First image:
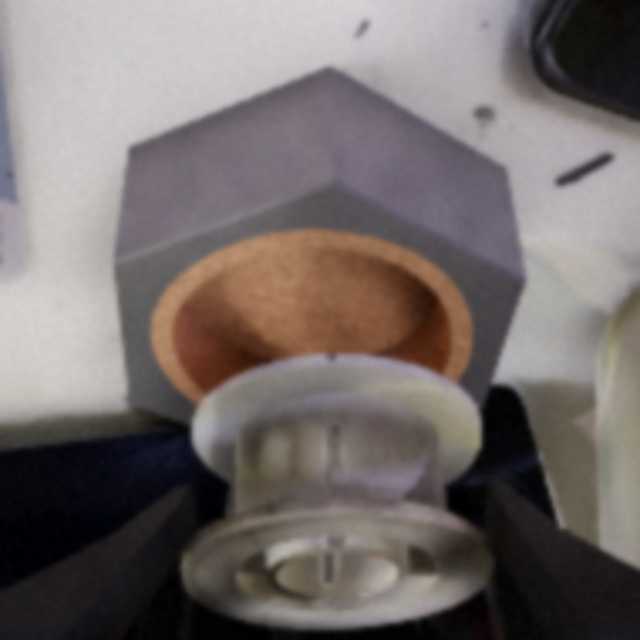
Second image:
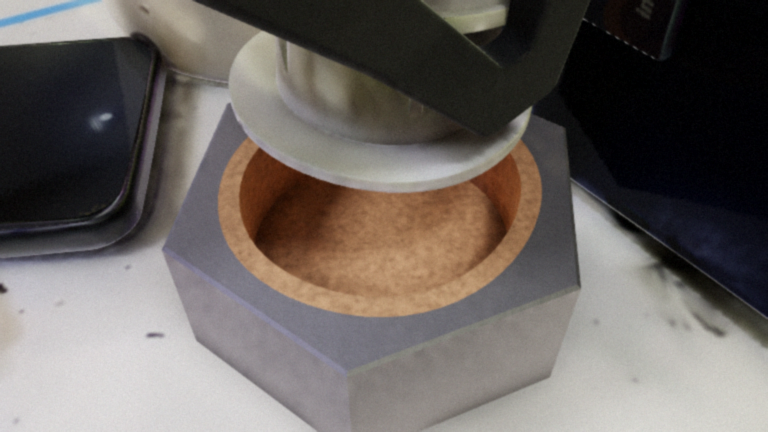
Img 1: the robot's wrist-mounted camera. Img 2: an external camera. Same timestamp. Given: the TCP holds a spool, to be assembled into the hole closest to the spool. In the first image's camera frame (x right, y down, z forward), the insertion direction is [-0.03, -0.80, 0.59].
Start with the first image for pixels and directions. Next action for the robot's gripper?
Tilt the spool's back end 5 degrees towards the camera, pivoting on its leading end. Move the spool 4.5 mm left and 3.1 mm towards the camera. Then guide it straight in.
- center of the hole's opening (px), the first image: x=315, y=347
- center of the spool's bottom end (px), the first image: x=339, y=434
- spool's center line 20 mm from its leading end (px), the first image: x=339, y=526
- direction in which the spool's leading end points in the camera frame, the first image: [-0.01, -0.85, 0.52]
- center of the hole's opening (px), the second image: x=380, y=181
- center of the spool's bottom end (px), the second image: x=383, y=89
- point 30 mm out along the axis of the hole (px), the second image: x=379, y=60
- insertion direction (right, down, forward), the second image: [0.00, 0.68, 0.73]
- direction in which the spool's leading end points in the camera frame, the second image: [-0.08, 0.69, 0.72]
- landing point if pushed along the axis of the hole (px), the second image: x=383, y=164
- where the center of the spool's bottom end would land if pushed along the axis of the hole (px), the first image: x=336, y=356
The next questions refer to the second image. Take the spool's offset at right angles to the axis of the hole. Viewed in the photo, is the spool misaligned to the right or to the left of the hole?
Right
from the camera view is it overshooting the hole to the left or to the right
to the right
